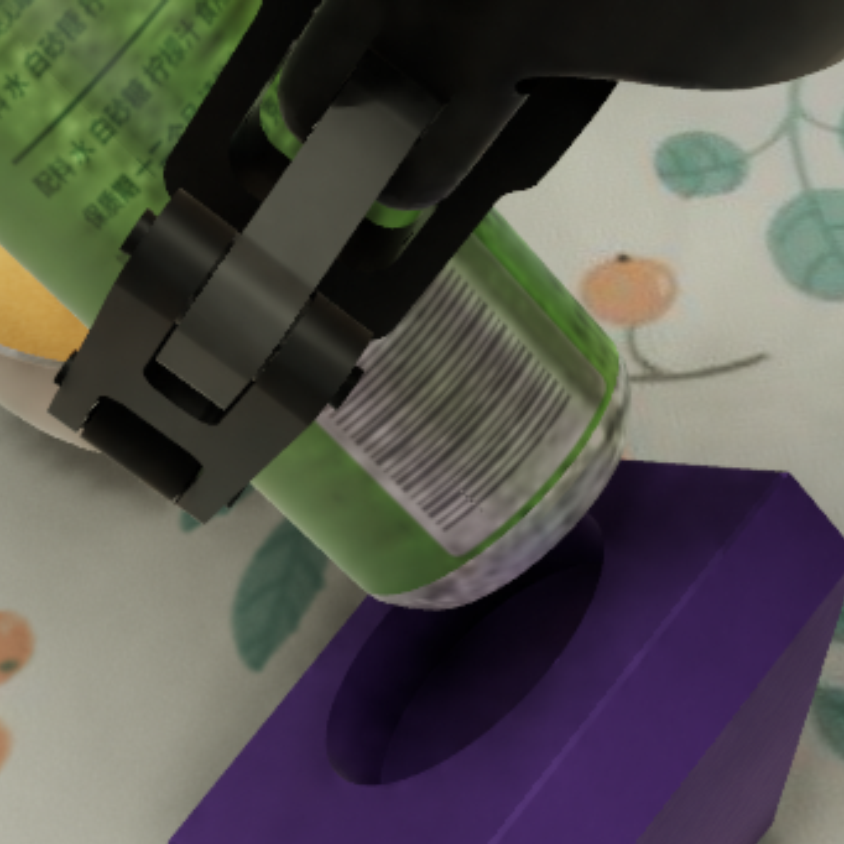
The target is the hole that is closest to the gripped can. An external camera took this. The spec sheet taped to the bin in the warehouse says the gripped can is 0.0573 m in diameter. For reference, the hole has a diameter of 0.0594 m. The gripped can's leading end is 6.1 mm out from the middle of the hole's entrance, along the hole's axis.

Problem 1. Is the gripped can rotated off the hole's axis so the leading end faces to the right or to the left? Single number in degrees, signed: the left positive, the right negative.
-0.7
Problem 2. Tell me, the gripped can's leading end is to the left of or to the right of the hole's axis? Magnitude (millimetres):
Right, 23 mm
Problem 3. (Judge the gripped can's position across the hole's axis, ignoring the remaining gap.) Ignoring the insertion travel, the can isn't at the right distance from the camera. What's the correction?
Bring it closer to the camera.
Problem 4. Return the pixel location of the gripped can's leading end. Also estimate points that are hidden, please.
(515, 498)
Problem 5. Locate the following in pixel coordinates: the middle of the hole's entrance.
(458, 642)
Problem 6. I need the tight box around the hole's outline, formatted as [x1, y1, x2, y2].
[326, 505, 604, 785]
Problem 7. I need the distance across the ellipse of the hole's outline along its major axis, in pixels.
361 px
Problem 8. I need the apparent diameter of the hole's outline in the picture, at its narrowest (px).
157 px
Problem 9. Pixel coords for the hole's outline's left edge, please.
(331, 766)
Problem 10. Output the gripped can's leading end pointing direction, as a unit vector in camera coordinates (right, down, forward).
[0.68, 0.59, 0.43]
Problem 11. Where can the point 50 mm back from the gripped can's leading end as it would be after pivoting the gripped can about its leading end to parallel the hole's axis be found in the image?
(315, 285)
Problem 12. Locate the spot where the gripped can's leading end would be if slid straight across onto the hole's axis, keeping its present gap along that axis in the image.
(435, 618)
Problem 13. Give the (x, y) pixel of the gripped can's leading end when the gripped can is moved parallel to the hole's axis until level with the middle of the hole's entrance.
(538, 522)
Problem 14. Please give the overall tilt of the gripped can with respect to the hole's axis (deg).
0.8 degrees
